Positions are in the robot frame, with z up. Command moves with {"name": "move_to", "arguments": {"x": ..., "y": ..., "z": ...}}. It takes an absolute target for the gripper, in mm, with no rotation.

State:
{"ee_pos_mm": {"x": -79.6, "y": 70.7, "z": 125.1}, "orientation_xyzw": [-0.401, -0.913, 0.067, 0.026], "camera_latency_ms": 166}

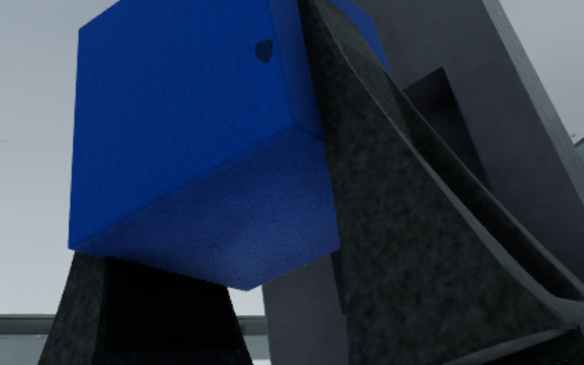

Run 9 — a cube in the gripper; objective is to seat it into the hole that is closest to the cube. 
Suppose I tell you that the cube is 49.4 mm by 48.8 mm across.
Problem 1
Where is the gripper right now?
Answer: {"x": -79.6, "y": 70.7, "z": 125.1}
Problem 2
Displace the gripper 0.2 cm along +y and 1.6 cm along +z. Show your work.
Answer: Now at {"x": -79.6, "y": 70.7, "z": 125.1}
Move by {"x": 0.0, "y": 2.0, "z": 16.0}
x: -79.6 + 0.0 = -79.6
y: 70.7 + 2.0 = 72.7
z: 125.1 + 16.0 = 141.1
Answer: {"name": "move_to", "arguments": {"x": -79.6, "y": 72.7, "z": 141.1}}
